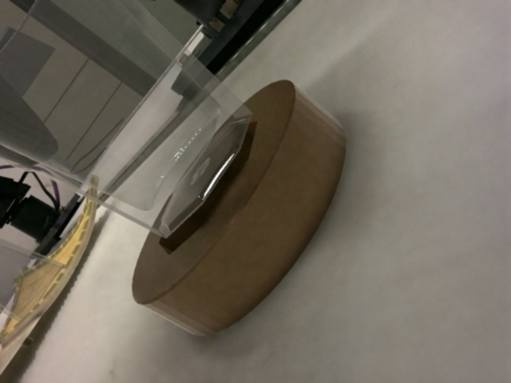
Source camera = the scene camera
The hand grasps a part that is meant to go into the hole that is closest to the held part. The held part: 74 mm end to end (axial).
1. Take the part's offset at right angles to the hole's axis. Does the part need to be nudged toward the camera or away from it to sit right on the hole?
Away from it
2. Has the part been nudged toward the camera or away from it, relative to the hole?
Toward it
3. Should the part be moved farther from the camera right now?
Yes
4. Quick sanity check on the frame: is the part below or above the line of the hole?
Above
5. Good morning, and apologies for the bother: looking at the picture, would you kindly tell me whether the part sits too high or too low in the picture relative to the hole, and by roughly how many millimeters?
Too high, by 2.4 mm
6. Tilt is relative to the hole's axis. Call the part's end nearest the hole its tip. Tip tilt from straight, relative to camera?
1.8° toward the camera.
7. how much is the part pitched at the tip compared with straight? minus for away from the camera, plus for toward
+1.8°
